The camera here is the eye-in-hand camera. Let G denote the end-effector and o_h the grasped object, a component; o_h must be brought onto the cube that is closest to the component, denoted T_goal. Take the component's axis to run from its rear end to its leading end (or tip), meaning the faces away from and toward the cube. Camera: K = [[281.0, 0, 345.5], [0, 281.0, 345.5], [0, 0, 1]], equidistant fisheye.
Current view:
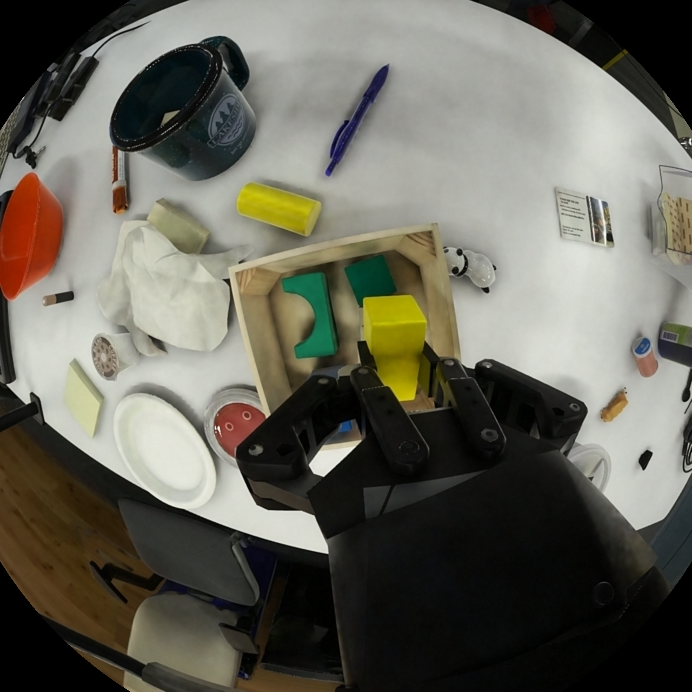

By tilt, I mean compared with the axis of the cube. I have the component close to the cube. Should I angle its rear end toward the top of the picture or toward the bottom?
Top

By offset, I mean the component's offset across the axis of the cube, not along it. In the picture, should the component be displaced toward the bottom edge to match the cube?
No

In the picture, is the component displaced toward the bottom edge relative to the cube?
Yes

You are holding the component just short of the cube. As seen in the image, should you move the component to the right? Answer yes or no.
No

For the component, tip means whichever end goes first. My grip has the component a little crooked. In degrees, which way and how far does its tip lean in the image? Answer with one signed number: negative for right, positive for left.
5.9°
